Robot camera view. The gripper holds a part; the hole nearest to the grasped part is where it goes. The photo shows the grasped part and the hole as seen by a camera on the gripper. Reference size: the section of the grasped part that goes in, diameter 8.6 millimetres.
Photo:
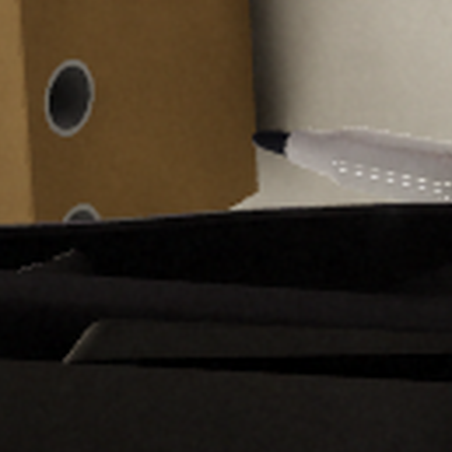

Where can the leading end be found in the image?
[253, 137]

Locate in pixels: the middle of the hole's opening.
[69, 97]

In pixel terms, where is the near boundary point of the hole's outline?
[49, 95]

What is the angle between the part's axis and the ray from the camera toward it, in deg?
53.2

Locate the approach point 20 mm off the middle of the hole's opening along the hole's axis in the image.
[184, 111]

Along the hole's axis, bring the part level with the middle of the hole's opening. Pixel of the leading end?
[72, 115]

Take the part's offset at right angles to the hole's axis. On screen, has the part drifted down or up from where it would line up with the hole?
Down

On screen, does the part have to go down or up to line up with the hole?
Up

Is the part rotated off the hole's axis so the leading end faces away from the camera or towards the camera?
away

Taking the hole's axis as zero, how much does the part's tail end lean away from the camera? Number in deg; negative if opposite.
-5.2

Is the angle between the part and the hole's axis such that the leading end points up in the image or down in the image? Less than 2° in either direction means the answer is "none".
up

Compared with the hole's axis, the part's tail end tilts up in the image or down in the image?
down
